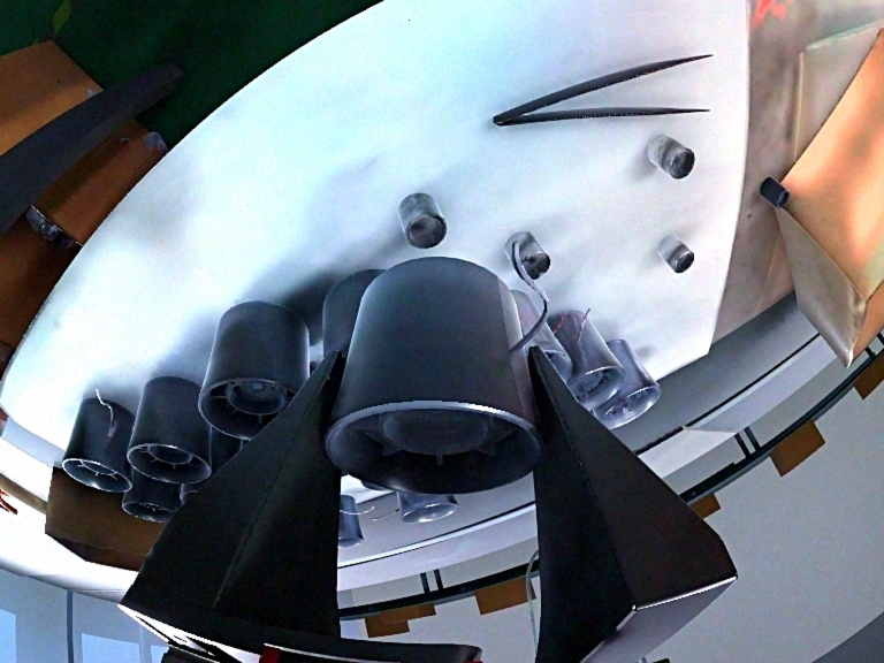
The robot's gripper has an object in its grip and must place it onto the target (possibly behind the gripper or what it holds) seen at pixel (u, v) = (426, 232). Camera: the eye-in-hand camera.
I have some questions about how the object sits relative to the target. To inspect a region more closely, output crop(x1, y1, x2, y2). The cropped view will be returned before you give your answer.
crop(230, 130, 570, 470)
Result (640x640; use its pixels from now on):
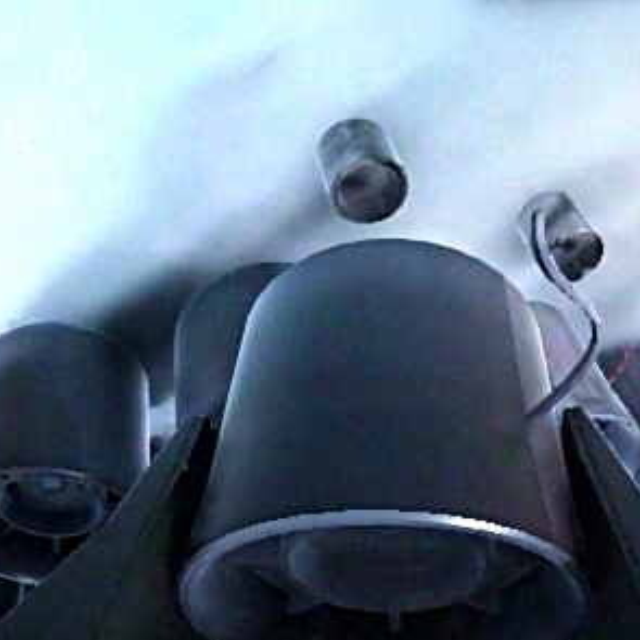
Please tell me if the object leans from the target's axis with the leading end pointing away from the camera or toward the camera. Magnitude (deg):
Away, 4°
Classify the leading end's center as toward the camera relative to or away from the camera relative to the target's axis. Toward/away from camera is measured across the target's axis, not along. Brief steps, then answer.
Leading end at x=392, y=356, target at x=369, y=193
Gap along the axis ≈ 44.6 mm
Pushed straight on, it lands at x=347, y=215
Its miss has a component of 13.7 px away from the camera
Scale that way ≈ 3.71 px/mm
Offset = 13.7 / 3.71 = 3.7 mm
Final answer: Away
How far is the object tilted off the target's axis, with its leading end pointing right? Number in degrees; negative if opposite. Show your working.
Leading end at x=392, y=356
50 mm back along its center line: x=385, y=623
If it were straight, that would be at x=473, y=614
The difference has a component of 85.4 px left
At about 7.35 px/mm, that's 85.4 / 7.35 = 11.6 mm
Its tail end leans asin(11.6 / 50) = 13° that way, so its leading end points right
Final answer: 13
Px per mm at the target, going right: 4.6
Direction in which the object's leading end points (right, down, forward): [0.01, -0.74, 0.67]
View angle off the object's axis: 46°
